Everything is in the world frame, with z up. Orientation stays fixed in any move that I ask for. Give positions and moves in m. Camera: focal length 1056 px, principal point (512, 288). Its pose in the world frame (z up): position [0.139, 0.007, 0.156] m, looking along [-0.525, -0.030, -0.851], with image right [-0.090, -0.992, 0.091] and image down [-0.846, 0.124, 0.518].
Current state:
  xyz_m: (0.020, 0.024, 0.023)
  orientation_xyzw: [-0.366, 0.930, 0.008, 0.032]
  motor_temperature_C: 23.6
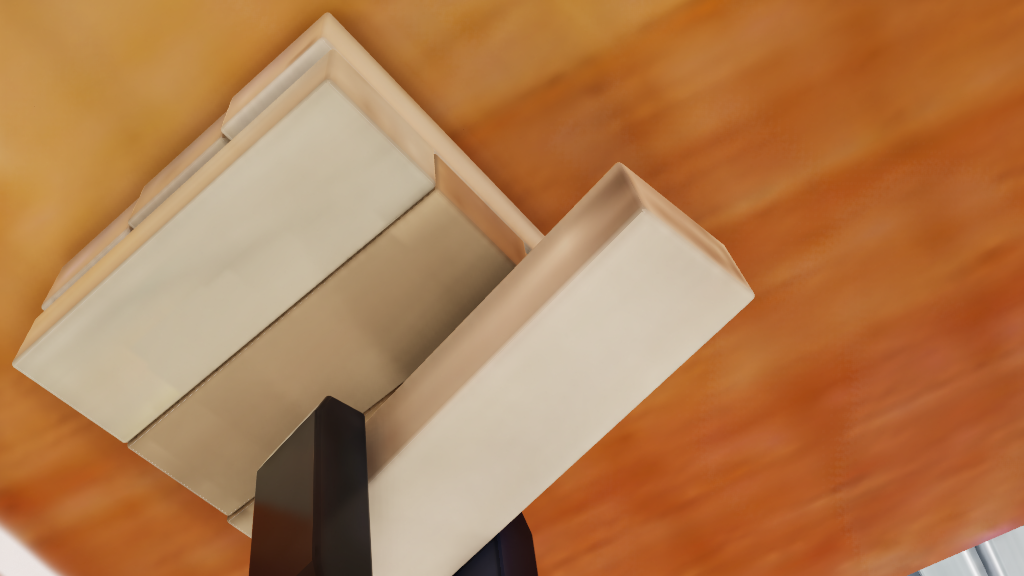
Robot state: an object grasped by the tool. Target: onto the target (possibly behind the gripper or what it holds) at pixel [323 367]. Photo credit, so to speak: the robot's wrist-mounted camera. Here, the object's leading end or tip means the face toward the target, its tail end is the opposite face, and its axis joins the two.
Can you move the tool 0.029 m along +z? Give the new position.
(0.020, 0.024, 0.052)
